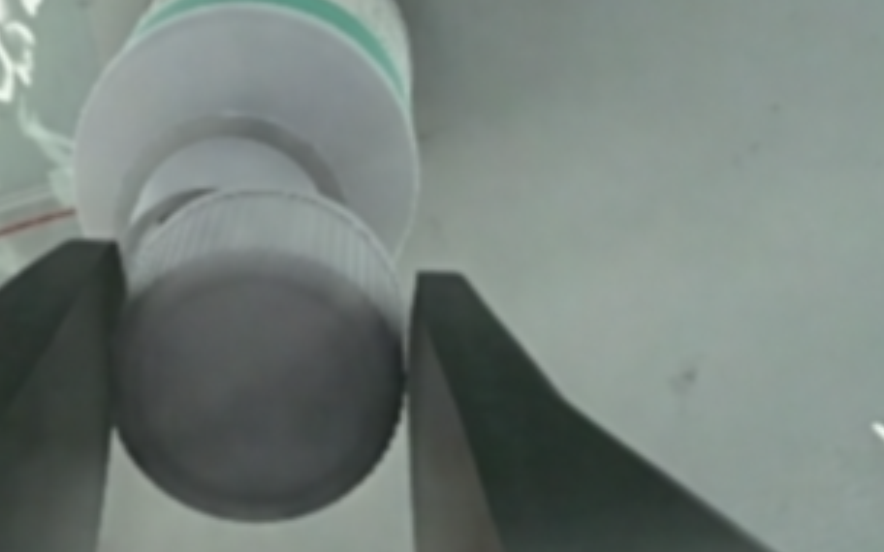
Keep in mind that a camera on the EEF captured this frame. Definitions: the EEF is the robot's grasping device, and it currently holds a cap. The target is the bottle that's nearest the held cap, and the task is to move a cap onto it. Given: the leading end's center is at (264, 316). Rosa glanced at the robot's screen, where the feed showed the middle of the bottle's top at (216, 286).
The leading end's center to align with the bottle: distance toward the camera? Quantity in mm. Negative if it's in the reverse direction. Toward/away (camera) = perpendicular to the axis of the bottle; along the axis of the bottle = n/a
-3.2

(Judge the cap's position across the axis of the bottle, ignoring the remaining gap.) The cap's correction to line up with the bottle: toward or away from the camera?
Away

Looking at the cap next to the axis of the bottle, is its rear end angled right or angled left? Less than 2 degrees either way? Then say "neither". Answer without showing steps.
neither

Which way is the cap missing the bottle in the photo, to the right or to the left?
It's missing it to the right.

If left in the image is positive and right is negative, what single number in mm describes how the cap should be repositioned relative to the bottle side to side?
+5.6 mm

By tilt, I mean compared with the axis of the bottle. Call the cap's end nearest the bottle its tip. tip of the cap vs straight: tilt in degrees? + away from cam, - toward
+3°

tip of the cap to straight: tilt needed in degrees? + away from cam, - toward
-3°

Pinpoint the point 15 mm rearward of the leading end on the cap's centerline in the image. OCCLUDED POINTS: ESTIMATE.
(256, 371)

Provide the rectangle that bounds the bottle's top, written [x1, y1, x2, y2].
[112, 187, 321, 381]

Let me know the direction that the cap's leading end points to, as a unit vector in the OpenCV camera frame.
[0.04, -0.32, 0.95]

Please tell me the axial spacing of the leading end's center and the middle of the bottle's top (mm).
12.4

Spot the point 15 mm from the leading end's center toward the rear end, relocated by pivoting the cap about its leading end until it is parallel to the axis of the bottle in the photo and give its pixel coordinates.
(253, 379)

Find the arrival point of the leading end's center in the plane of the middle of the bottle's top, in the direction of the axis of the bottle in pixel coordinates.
(272, 271)
